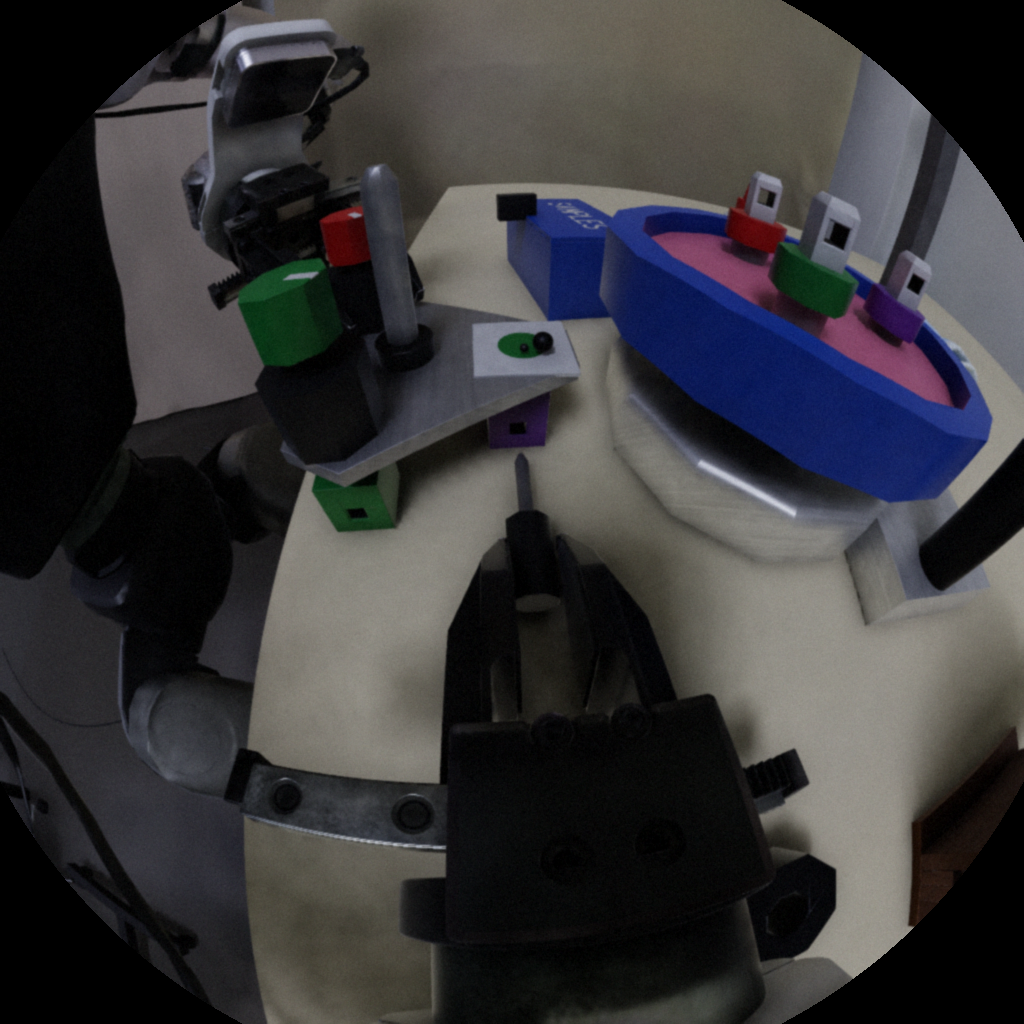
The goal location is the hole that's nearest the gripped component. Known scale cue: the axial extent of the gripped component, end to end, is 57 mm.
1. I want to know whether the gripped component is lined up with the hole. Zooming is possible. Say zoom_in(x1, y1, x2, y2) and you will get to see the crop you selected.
zoom_in(440, 400, 570, 530)
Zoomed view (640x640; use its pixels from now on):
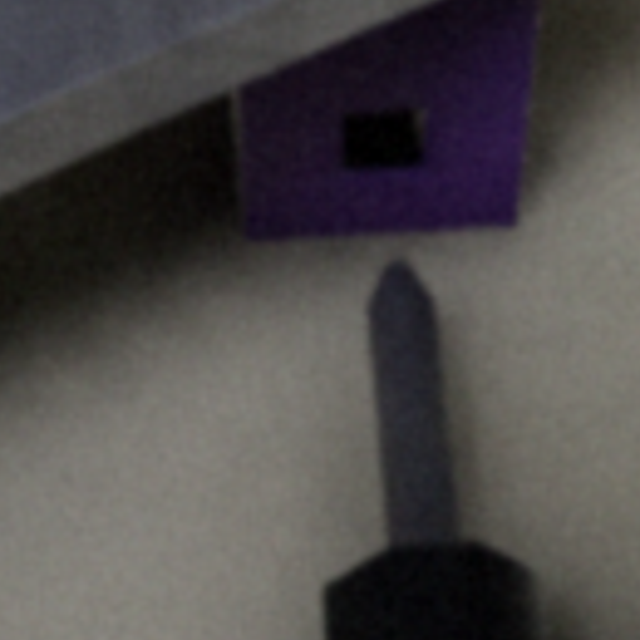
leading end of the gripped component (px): [396, 267]
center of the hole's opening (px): [384, 145]
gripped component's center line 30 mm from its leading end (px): [431, 611]
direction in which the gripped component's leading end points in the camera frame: [-0.06, -0.83, 0.56]
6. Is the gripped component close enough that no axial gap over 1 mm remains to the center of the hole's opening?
no
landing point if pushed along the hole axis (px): [383, 168]
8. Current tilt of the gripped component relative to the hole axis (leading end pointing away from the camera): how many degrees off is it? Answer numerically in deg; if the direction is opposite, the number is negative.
1
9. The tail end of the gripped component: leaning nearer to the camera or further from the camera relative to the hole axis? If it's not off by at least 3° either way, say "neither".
neither
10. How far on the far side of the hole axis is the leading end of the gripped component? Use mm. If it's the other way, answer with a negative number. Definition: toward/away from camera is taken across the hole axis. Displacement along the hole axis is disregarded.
2.4
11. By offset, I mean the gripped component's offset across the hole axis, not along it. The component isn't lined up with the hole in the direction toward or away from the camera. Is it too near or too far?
Too far
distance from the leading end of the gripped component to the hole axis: 2.5 mm
